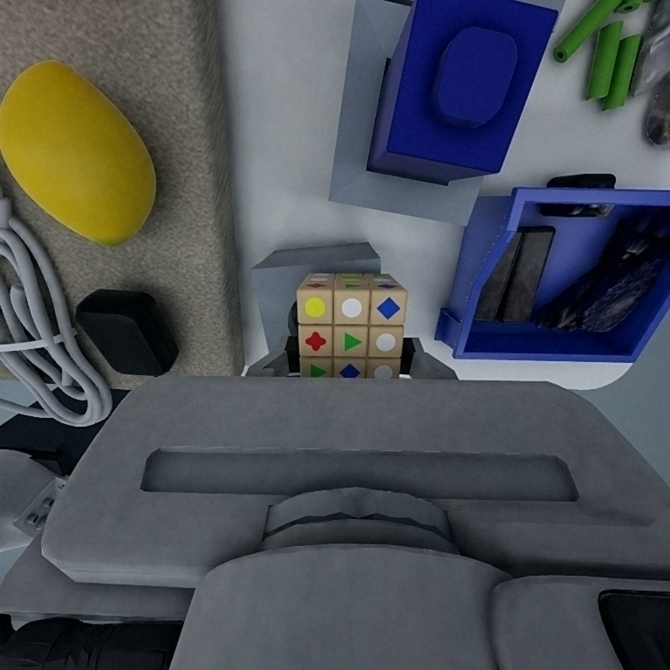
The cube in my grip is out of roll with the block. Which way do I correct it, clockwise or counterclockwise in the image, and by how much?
Counterclockwise, by 5.0°.
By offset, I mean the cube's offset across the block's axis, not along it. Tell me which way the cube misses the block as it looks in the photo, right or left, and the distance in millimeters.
Right, 19.7 millimeters
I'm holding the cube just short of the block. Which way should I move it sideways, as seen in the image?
Left.
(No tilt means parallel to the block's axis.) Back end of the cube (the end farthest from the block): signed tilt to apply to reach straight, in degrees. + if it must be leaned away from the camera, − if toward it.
5.4°
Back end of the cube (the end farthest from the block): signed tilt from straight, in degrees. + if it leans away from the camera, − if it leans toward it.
-5.4°
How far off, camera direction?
11.9 mm too close to the camera.
